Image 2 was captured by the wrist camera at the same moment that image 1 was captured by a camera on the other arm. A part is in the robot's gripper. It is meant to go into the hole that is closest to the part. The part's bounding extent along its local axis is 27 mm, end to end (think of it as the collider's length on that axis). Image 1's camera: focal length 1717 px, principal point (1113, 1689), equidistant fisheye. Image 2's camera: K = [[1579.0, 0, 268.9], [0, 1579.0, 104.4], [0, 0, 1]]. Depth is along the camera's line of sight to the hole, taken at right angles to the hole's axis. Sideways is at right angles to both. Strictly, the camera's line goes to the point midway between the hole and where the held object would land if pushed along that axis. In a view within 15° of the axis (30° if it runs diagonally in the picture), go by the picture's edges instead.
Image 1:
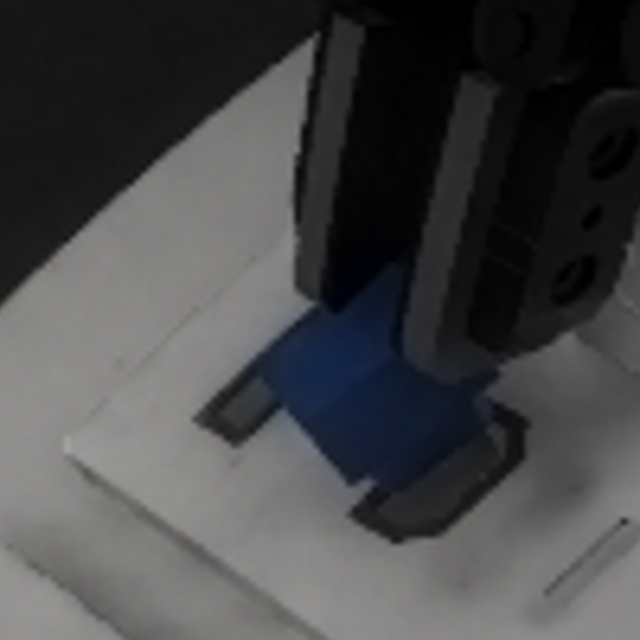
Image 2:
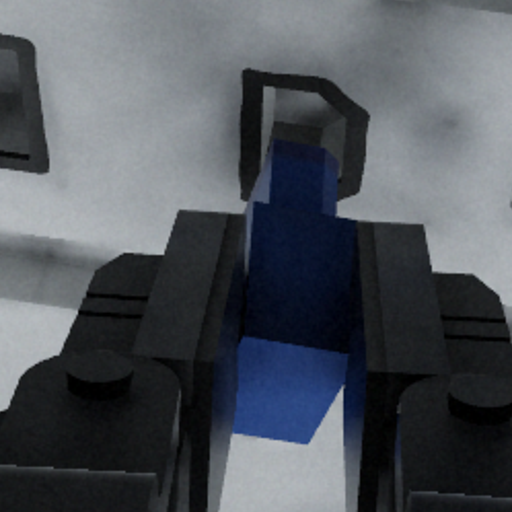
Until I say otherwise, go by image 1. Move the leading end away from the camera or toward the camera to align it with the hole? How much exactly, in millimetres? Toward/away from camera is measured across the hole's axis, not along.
0 mm
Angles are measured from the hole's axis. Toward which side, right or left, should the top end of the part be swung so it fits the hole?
right
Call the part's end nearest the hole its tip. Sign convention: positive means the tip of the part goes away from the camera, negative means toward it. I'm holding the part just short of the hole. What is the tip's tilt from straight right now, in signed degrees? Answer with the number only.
7
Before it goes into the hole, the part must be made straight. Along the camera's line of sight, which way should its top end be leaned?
Away from the camera
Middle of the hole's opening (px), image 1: (446, 473)
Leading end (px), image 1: (430, 441)
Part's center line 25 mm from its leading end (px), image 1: (358, 343)
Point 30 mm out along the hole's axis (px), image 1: (364, 332)
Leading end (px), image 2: (290, 186)
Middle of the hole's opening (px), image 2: (301, 145)
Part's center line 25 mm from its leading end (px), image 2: (277, 380)
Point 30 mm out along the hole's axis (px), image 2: (259, 355)
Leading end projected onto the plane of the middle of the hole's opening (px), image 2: (299, 143)
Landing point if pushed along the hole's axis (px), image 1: (447, 470)
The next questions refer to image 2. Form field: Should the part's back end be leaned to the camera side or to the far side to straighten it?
The back end should be leaned 5° to the camera side.
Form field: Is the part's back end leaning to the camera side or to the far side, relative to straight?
The back end leans 5° to the far side.
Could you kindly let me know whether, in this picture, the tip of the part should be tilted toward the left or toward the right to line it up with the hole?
The tip should be tilted toward the right.
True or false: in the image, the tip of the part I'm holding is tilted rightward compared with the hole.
False
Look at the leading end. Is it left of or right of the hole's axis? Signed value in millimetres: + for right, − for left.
0
